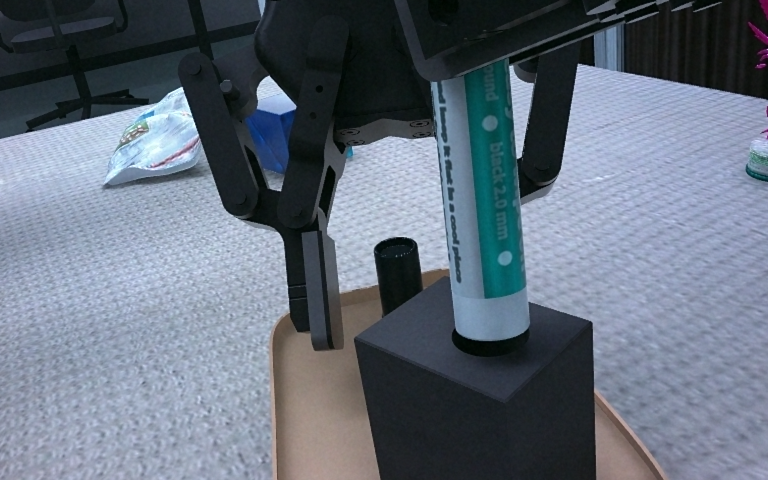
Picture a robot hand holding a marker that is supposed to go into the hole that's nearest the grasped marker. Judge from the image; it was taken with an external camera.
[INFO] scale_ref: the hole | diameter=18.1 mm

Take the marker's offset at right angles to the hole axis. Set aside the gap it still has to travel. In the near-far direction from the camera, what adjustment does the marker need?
Move it farther from the camera.

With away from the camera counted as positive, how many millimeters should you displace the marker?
4.4 mm

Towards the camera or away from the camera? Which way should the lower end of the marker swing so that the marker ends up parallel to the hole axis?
away

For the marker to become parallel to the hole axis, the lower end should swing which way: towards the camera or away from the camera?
away
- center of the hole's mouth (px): [490, 334]
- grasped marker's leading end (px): [492, 326]
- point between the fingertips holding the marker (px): [476, 14]
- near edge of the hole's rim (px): [492, 356]
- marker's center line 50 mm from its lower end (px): [472, 103]
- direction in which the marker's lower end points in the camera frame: [0.12, 0.96, 0.26]
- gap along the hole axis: 4.9 mm
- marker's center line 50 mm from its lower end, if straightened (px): [472, 112]
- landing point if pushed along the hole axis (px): [494, 344]
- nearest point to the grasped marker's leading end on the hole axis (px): [488, 316]
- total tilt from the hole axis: 10 degrees
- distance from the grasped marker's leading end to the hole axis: 4.5 mm
